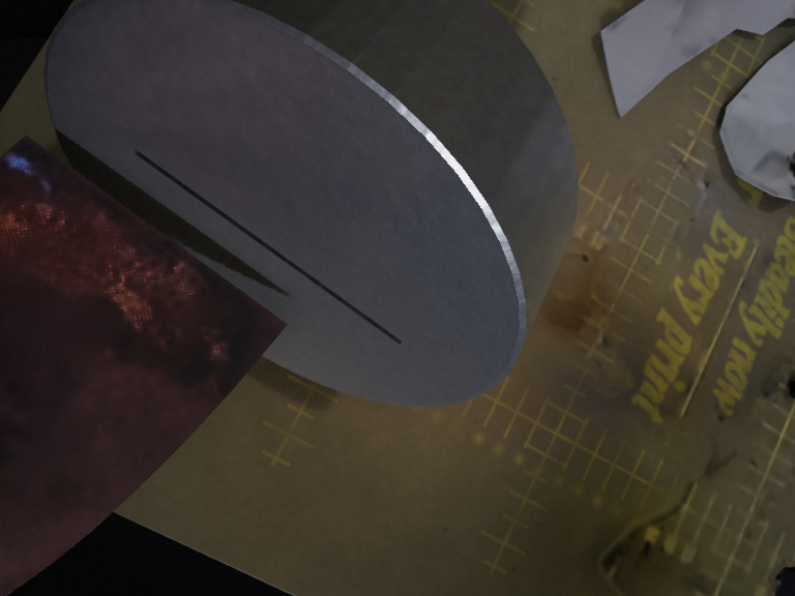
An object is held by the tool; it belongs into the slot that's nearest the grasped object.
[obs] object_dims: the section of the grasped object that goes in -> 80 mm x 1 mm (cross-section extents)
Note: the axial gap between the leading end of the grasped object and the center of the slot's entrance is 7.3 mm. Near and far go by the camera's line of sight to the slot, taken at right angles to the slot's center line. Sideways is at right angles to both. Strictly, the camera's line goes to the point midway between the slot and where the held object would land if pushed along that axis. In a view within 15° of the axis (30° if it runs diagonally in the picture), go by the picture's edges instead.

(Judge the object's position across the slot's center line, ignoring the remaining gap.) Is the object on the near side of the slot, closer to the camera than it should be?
No

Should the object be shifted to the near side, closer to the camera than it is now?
Yes

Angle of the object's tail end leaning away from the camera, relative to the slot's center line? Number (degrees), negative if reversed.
1

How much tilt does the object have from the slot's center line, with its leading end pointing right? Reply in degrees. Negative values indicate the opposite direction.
1

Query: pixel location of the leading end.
(161, 232)

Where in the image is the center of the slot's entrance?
(272, 250)

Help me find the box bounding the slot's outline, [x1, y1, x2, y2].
[134, 152, 401, 342]

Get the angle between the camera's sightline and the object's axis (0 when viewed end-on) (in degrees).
66°

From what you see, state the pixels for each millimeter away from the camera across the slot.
2.0

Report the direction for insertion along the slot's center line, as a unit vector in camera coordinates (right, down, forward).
[0.44, -0.73, 0.53]

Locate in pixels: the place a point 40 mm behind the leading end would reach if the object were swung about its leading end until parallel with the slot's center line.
(48, 352)

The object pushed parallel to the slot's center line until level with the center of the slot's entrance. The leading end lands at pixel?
(178, 214)
